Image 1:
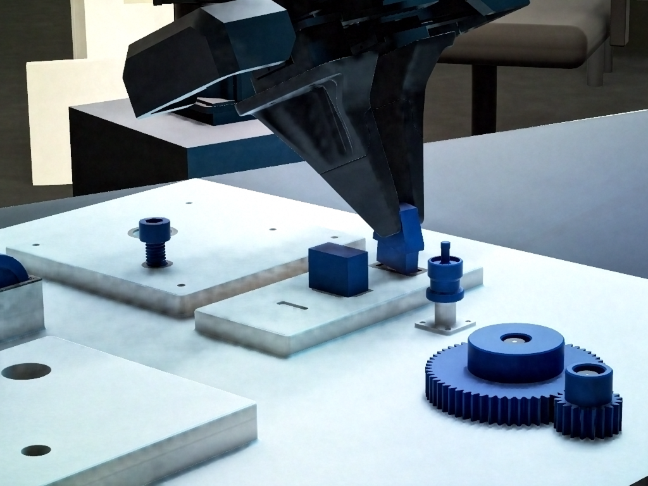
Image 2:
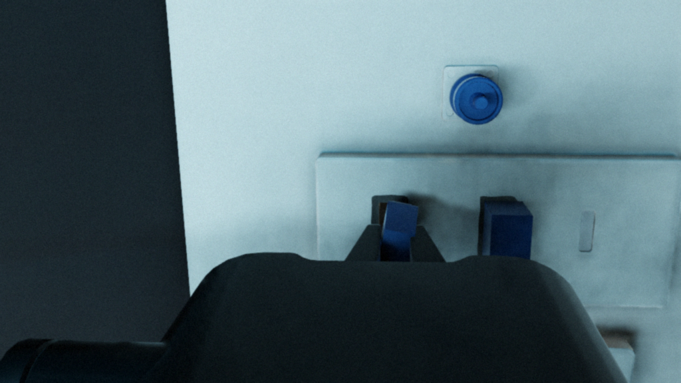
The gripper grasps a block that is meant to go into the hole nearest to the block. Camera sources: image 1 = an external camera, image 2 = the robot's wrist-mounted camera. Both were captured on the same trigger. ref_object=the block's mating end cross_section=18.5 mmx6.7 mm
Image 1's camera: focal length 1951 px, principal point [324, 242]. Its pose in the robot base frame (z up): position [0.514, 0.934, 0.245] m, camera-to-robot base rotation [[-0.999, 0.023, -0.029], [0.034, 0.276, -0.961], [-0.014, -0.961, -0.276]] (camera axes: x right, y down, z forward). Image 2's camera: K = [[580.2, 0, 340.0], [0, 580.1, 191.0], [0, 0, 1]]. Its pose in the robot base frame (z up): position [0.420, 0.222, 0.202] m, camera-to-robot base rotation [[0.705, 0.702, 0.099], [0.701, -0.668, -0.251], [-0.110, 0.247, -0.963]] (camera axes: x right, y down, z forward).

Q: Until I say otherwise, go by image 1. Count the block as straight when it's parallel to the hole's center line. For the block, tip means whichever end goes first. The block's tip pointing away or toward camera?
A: away
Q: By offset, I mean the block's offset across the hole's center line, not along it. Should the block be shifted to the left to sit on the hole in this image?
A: No
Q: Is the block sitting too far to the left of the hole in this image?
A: Yes
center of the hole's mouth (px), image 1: [398, 267]
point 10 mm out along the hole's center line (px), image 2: [388, 239]
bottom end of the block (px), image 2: [396, 229]
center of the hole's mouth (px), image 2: [389, 230]
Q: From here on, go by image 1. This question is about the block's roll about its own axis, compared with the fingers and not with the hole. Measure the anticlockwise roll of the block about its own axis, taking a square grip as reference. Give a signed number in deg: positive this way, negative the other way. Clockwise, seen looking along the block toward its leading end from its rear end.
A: -11
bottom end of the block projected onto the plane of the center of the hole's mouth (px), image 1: [396, 269]
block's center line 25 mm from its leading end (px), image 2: [396, 247]
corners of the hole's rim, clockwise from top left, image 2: [378, 202], [400, 202], [400, 257], [378, 257]
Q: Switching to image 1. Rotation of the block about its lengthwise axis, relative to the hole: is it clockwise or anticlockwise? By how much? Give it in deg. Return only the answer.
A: clockwise, 11°
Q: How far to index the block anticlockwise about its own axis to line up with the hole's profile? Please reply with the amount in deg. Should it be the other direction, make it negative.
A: 11
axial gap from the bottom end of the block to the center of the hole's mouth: 1.4 mm
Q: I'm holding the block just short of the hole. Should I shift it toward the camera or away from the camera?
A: I should shift it away from the camera.
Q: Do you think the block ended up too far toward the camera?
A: Yes
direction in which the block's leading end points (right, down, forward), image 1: [-0.04, 0.94, 0.35]
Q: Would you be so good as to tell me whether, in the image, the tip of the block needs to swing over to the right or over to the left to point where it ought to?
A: It needs to swing 3° over to the right.
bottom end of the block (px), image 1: [396, 266]
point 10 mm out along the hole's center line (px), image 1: [398, 244]
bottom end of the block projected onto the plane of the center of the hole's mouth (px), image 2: [396, 227]
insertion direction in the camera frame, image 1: [0.01, 0.96, 0.28]
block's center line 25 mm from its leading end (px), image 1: [400, 208]
